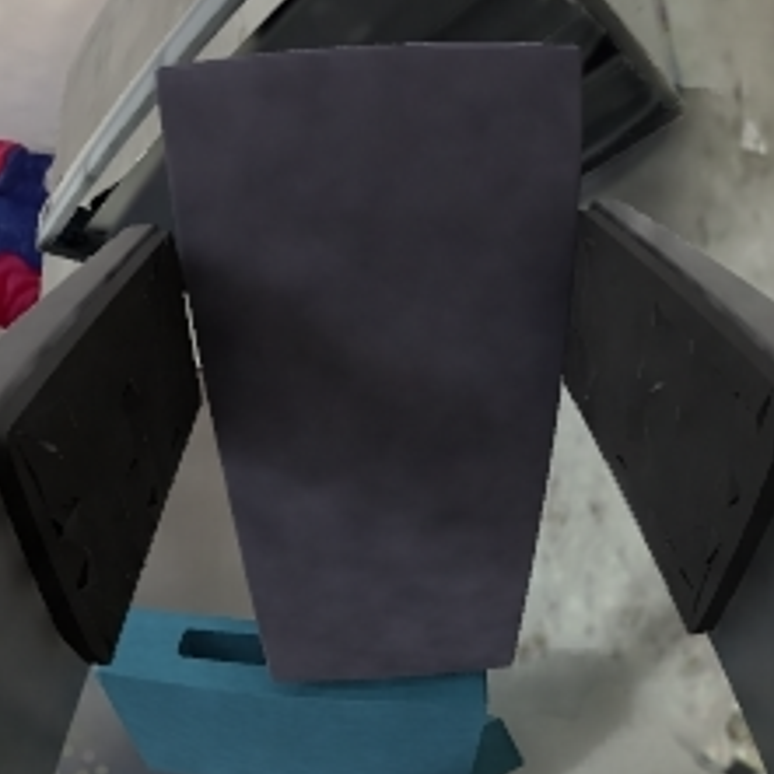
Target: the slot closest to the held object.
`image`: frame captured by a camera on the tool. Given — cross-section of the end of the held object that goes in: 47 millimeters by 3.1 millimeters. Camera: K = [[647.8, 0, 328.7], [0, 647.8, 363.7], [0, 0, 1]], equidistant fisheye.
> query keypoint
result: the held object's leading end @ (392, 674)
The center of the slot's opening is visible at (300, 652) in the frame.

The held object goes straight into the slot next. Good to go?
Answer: No. Roll the held object 6 deg clockwise, as seen from its rear end. Shift the held object 17.9 mm left and 9.3 mm farther from the camera. Then guide it straight in.

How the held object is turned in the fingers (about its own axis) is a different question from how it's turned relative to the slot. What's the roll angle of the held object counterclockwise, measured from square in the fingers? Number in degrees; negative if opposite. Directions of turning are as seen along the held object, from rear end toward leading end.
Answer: 1

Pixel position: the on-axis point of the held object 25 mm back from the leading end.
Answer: (391, 592)

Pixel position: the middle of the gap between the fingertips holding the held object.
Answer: (380, 308)

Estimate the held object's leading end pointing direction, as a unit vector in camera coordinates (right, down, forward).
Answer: [0.07, 0.87, 0.49]

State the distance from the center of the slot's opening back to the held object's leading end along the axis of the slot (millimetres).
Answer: 3.3

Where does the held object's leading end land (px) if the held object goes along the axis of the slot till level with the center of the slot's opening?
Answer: (392, 683)

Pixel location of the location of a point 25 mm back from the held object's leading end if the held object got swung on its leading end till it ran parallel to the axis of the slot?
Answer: (394, 591)
